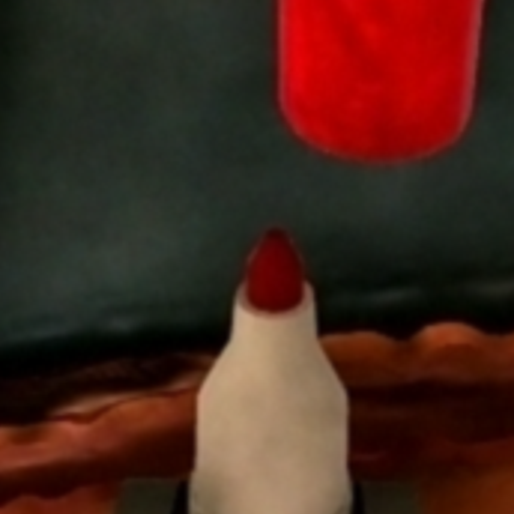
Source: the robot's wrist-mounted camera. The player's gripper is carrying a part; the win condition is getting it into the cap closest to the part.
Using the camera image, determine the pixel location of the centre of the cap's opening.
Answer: (375, 104)
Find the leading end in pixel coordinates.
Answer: (276, 233)
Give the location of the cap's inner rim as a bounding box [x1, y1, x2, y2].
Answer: [292, 57, 460, 156]
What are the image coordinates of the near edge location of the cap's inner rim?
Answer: (376, 156)
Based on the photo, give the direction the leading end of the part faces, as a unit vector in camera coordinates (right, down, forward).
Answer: [0.03, -0.90, -0.44]
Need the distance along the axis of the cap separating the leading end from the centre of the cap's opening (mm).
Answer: 11
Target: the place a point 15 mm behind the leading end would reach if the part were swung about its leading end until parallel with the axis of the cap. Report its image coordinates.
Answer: (274, 368)
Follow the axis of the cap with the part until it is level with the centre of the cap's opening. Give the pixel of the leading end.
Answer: (277, 123)
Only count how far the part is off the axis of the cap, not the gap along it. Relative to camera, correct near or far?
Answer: Far
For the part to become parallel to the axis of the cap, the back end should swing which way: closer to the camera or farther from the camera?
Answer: Farther
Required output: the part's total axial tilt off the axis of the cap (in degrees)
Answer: 7
